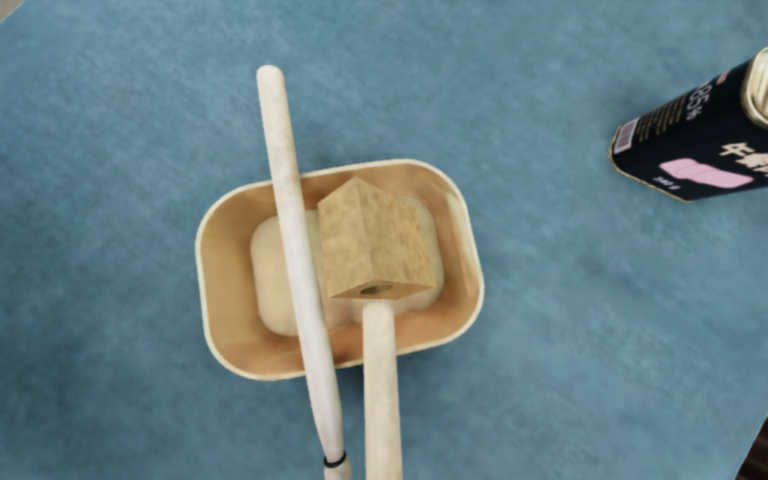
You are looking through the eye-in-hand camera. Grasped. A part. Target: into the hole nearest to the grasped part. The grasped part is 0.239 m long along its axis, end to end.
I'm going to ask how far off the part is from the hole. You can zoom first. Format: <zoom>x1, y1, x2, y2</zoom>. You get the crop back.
<zoom>300, 230, 470, 400</zoom>
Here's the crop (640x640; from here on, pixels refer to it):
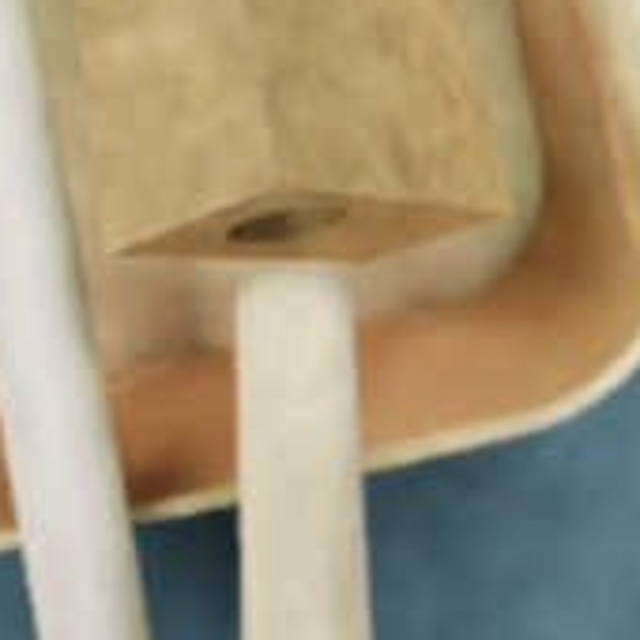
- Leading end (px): [292, 271]
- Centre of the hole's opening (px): [287, 224]
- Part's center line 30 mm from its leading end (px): [300, 517]
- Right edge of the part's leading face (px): [343, 269]
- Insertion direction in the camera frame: [-0.19, -0.90, 0.39]
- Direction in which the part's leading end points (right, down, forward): [-0.04, -0.92, 0.39]
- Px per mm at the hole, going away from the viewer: 1.6
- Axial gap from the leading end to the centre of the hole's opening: 6.3 mm
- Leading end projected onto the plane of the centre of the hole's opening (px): [284, 225]

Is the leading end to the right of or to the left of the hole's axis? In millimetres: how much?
Left, 0.5 mm

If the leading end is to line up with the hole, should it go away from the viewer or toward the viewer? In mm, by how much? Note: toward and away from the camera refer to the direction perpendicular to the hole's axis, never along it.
Hard to tell from this view: somewhere between 3.0 mm toward and 8.0 mm away. I'd look again from closer, or from another side.

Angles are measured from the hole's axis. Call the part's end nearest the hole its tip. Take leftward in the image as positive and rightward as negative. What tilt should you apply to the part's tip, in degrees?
9°

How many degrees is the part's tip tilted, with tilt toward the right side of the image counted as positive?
9°
